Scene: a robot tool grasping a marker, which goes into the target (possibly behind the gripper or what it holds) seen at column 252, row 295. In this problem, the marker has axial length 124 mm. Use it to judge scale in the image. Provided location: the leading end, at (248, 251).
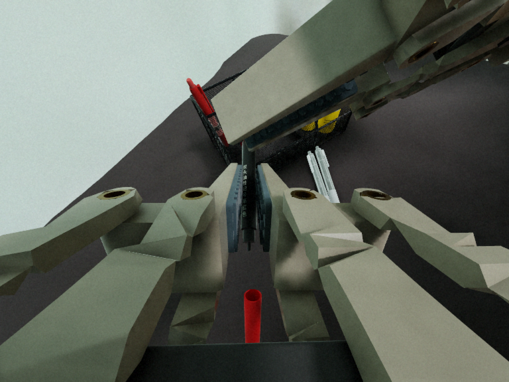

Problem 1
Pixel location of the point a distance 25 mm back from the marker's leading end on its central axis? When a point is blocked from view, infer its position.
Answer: (248, 207)
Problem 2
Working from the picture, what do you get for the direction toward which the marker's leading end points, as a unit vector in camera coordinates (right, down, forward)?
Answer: [0.02, 0.89, -0.46]
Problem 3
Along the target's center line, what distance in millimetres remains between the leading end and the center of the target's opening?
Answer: 23.7 mm
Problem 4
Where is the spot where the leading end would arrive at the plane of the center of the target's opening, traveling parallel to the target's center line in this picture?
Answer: (248, 292)
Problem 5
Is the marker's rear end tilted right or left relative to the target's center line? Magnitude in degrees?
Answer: 0.8 degrees left
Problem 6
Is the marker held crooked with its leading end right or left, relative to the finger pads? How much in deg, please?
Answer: 0.2 degrees right
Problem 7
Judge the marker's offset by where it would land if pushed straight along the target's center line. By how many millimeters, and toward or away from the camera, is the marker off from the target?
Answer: 1.9 mm away from the camera.
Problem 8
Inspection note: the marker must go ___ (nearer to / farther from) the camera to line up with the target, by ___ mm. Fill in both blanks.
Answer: Nearer to, 1.9 mm
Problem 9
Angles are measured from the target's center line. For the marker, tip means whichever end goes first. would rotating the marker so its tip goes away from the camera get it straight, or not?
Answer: yes
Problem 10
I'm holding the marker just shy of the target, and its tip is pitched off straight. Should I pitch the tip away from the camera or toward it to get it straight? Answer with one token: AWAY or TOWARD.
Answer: AWAY
